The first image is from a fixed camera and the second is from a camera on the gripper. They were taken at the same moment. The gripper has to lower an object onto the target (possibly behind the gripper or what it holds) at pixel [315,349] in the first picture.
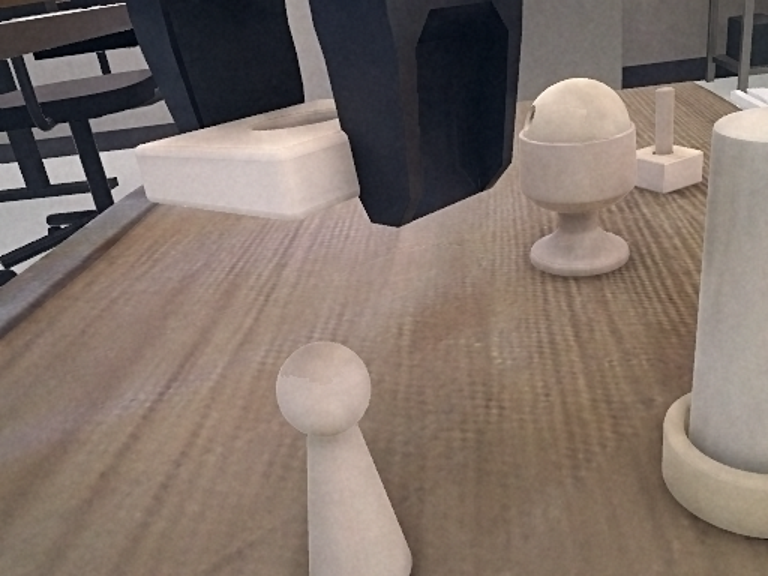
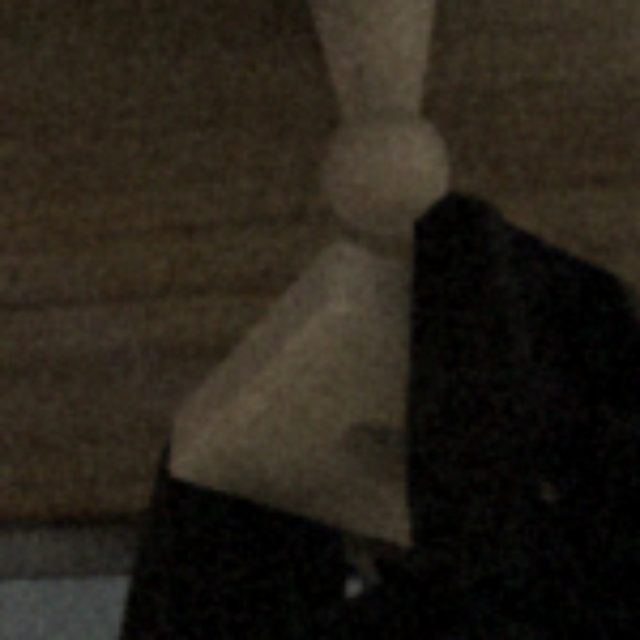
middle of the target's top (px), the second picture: (388, 214)
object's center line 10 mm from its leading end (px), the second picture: (404, 453)
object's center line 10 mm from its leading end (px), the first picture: (303, 121)
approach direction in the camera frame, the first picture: [0.14, 0.90, 0.42]
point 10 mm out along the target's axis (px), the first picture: (306, 305)
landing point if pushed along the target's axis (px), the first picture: (346, 348)
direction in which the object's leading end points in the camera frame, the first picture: [0.15, 0.92, 0.36]
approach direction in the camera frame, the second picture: [-0.03, -0.76, 0.65]
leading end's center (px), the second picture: (404, 386)
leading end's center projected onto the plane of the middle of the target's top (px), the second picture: (389, 183)
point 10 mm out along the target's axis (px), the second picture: (392, 264)
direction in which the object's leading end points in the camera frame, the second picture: [0.02, -0.77, 0.63]
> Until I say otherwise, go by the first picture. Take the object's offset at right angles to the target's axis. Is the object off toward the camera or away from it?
toward
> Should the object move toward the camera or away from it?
away
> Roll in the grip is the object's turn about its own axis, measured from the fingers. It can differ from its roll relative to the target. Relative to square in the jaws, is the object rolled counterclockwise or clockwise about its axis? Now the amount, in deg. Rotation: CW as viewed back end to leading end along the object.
counterclockwise, 6°
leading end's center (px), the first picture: (314, 176)
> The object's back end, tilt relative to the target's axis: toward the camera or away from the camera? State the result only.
away
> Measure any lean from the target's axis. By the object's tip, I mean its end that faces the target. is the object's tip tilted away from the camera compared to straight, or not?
no
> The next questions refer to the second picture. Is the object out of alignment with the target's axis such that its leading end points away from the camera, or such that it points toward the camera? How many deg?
toward, 1°
